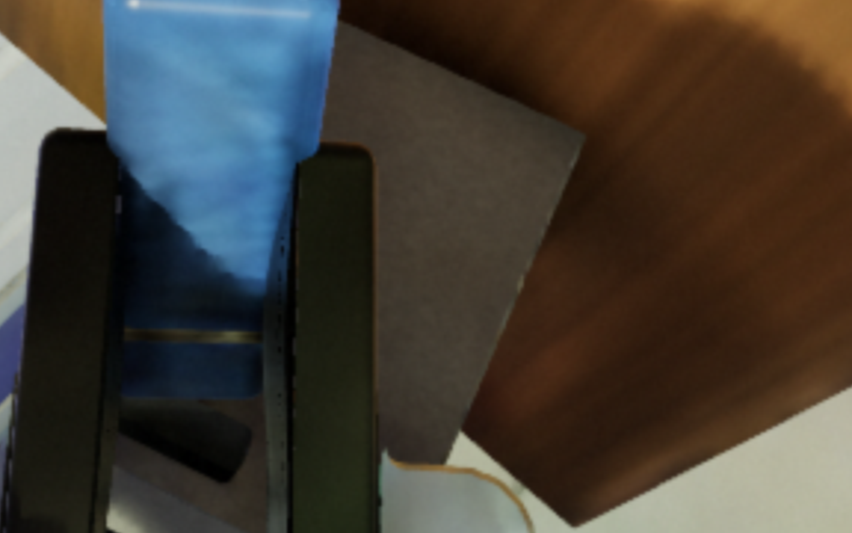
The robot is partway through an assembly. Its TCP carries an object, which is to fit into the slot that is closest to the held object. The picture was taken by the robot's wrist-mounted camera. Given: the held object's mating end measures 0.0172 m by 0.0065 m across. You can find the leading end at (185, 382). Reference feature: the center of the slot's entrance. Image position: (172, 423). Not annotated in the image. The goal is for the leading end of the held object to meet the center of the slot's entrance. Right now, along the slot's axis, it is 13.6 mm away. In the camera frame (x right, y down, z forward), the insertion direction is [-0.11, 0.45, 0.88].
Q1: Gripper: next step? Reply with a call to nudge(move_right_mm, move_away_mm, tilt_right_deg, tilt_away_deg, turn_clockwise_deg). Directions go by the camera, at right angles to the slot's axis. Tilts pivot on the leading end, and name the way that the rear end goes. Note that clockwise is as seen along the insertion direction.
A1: nudge(-0.5, 0.2, 2, -10, 27)

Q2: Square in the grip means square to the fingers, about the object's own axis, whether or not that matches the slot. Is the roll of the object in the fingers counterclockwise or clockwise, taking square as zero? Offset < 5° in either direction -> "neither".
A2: neither

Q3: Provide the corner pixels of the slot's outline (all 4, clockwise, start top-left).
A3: (116, 360), (259, 432), (230, 489), (84, 415)

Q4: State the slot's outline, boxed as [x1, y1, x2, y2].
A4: [84, 360, 259, 489]

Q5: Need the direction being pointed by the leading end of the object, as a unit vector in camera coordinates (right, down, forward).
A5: [-0.10, 0.61, 0.79]

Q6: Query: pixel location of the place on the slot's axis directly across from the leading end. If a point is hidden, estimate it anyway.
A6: (180, 380)

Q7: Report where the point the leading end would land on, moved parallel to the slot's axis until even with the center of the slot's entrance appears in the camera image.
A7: (176, 425)

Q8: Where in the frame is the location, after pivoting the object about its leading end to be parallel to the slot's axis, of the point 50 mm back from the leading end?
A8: (235, 137)

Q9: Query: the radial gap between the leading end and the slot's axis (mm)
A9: 0.5 mm
